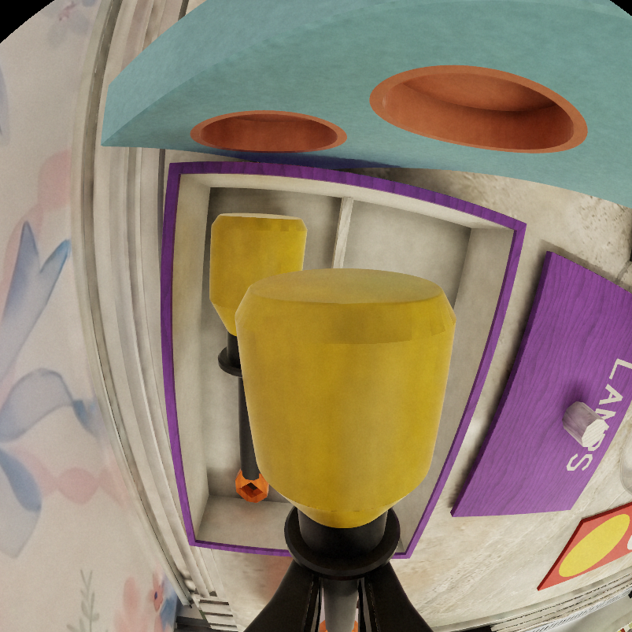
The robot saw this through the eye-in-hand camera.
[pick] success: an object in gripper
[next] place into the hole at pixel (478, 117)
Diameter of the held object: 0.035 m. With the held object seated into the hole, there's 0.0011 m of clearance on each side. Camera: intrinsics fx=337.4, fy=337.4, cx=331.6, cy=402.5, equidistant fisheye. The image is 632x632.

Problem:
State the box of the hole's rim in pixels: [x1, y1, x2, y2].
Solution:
[382, 73, 574, 149]
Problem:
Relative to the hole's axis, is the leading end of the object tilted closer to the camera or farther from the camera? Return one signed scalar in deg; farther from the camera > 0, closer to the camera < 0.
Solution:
-4
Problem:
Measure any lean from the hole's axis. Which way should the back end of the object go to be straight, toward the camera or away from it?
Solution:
Toward the camera, by 4°.
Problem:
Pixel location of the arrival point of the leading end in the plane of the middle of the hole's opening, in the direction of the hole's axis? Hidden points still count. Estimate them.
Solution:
(362, 70)
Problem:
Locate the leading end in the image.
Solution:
(345, 281)
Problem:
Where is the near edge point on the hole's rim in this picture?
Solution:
(498, 77)
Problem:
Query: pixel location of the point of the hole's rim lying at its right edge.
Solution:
(566, 142)
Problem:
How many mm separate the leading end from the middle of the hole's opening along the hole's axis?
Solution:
36.0 mm
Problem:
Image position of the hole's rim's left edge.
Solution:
(383, 105)
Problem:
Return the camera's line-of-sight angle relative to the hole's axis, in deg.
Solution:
67°
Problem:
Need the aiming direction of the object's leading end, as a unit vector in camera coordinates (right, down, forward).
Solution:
[-0.01, -0.86, -0.51]
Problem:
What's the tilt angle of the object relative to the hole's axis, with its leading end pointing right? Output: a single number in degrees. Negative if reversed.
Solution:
-4
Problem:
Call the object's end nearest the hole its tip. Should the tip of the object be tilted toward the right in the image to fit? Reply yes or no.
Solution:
yes
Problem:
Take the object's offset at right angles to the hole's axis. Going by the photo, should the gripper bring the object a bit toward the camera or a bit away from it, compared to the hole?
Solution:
A bit away from the camera, 15.9 mm.
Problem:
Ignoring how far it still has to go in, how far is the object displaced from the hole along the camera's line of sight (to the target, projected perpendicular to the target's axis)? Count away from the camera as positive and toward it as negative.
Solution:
-15.9 mm
